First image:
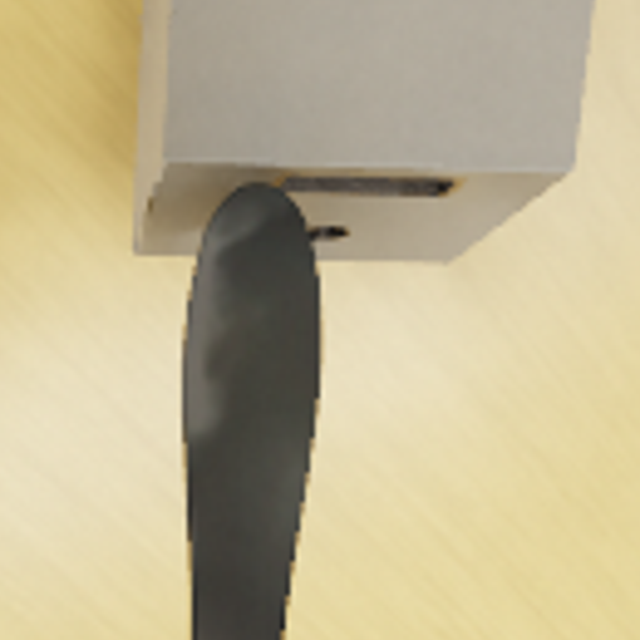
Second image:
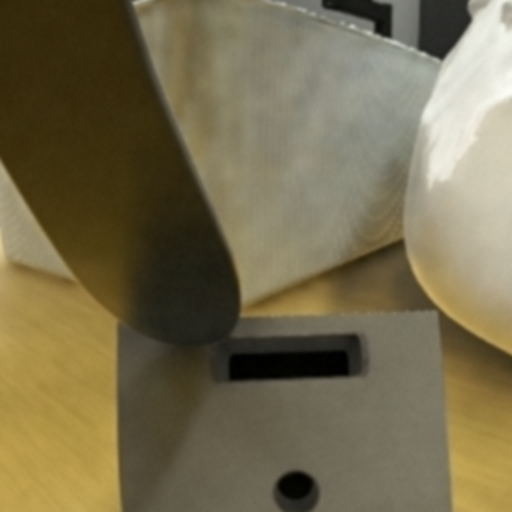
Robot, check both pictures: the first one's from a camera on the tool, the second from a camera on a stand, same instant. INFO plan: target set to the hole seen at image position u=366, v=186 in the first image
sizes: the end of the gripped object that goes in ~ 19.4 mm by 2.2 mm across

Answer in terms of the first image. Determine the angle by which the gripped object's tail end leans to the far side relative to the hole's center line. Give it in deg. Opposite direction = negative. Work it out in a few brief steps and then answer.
If it were straight, the gripped object would be seen about 73° from end-on
It's seen about 66° from end-on
Its tail end leans 73 - 66 = 7° to the near side, so its leading end points to the far side
So: -7

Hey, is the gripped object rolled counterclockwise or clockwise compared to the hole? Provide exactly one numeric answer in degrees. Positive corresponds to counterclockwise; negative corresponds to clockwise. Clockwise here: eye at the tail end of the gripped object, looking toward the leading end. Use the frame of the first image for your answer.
-1

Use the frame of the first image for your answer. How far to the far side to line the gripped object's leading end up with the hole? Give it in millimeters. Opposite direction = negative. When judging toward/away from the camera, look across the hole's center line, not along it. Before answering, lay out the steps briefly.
Leading end at (259, 185), hole at (366, 186)
Gap along the axis ≈ 1.3 mm
Pushed straight in, it lands at (260, 175)
Its miss has a component of 15.6 px to the near side
Scale that way ≈ 2.43 px/mm
Offset = 15.6 / 2.43 = 6.4 mm
So: 6.4

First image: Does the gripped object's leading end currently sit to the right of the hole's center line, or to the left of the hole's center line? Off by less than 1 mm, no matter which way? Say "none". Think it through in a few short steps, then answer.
Leading end at (259, 185), hole at (366, 186)
Gap along the axis ≈ 1.3 mm
Pushed straight in, it lands at (260, 175)
Its miss has a component of 107.4 px left
Scale that way ≈ 7.28 px/mm
Offset = 107.4 / 7.28 = 14.8 mm
So: Left

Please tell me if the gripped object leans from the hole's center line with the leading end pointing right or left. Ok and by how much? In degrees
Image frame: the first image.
1° left

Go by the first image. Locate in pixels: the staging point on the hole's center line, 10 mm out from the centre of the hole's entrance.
(360, 261)

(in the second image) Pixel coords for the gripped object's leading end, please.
(193, 340)

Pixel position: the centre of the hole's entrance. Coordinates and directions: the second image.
(289, 357)

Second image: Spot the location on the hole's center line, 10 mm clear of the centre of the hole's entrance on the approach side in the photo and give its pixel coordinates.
(289, 347)

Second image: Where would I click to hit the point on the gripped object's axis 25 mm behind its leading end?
(156, 280)

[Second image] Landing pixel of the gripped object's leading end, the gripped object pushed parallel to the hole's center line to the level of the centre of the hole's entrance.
(195, 341)
